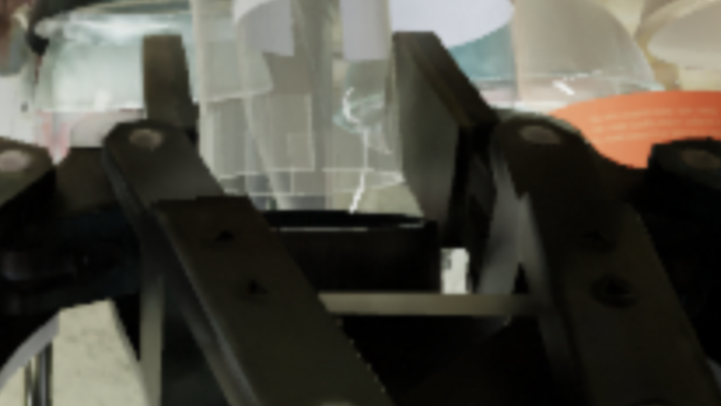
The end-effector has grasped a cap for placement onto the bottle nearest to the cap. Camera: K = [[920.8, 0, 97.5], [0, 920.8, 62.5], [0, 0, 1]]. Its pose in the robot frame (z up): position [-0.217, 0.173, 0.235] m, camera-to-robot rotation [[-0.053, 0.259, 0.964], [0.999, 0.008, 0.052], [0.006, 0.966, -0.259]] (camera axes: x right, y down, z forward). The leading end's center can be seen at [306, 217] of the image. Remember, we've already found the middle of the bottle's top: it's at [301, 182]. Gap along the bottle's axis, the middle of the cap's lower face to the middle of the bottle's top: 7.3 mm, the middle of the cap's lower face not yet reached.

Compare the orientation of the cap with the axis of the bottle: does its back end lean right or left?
Left
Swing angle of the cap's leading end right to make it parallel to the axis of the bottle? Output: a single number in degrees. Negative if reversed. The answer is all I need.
-2
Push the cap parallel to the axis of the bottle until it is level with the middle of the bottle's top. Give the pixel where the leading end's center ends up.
[303, 172]
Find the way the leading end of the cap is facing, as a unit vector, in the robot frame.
[-0.18, -0.01, -0.98]
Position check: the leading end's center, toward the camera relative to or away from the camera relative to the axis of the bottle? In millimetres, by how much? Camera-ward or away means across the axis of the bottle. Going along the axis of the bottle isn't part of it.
Hard to tell from this view: probably between 28 mm toward and 8 mm toward. A closer look or another angle would help.
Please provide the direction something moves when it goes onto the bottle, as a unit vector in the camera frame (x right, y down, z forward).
[-0.01, -0.97, 0.26]
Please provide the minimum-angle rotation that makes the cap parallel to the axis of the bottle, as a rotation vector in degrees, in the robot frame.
[1, -10, 0]
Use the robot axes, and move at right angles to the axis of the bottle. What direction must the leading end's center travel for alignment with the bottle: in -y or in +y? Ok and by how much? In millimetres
+y, 3 mm
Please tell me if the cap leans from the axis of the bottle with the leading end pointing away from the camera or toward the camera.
Toward
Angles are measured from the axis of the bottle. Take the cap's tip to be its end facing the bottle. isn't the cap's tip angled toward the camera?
yes
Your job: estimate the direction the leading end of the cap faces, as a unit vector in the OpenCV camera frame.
[-0.01, -1.00, 0.08]
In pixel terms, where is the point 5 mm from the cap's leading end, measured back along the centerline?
[307, 248]
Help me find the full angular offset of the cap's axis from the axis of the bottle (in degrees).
10°
